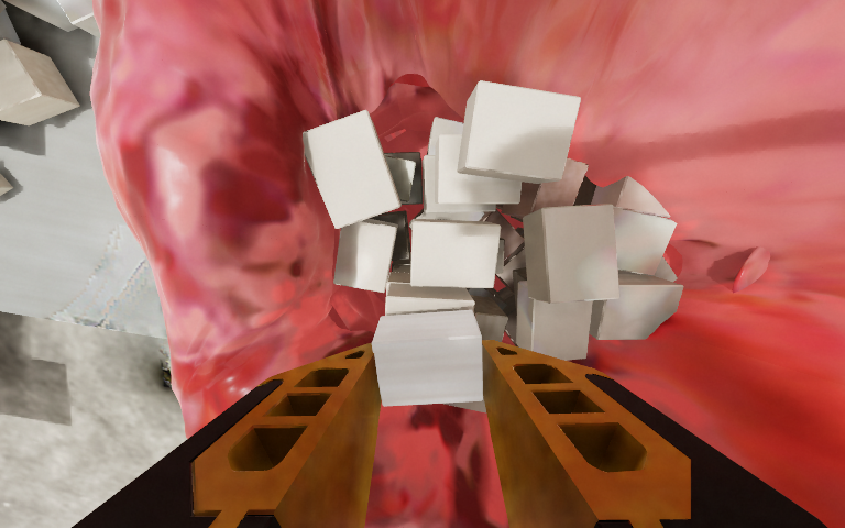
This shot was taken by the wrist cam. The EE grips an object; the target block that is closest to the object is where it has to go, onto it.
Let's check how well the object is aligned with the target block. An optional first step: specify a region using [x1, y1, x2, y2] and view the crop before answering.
[330, 260, 490, 420]
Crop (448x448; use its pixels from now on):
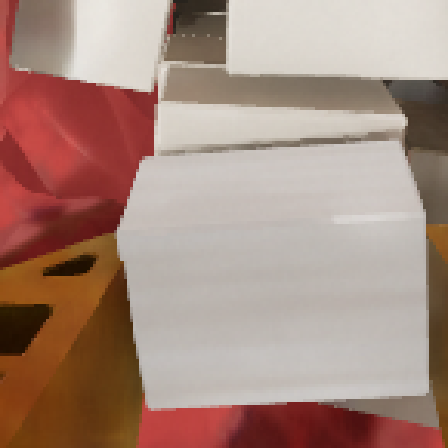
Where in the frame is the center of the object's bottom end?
(277, 230)
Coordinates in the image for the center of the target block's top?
(276, 196)
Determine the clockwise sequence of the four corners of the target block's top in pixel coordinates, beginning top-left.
(155, 102), (410, 115), (386, 283), (147, 274)
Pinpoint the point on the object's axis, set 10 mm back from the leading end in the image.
(278, 277)
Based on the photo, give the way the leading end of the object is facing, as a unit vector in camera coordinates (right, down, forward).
[0.02, -0.32, 0.95]
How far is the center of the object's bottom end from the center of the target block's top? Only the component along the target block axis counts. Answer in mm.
2.5 mm
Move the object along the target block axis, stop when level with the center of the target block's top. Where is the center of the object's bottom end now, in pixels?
(276, 220)
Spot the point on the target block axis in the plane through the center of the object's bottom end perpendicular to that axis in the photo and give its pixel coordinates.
(277, 205)
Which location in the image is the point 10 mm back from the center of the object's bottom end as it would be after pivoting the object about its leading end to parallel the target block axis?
(283, 272)
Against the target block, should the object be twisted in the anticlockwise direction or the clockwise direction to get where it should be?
clockwise
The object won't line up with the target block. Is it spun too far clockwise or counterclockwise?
It's spun 9.6° too far counterclockwise.
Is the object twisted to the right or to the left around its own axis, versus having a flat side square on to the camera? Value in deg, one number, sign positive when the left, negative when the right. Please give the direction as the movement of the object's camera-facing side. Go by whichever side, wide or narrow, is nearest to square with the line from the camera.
4.0
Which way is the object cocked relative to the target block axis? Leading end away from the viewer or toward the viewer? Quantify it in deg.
toward, 3.6 degrees
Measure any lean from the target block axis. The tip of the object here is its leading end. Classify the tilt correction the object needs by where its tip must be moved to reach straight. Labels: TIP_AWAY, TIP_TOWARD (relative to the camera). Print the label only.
TIP_AWAY
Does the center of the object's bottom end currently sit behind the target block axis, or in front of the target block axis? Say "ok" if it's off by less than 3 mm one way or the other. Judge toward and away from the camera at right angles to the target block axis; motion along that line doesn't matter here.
behind
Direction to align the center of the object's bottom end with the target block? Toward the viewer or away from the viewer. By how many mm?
toward, 3.9 mm
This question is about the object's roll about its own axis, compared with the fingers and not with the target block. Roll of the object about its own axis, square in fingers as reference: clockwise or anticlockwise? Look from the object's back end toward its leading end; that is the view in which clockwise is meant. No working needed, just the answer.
anticlockwise
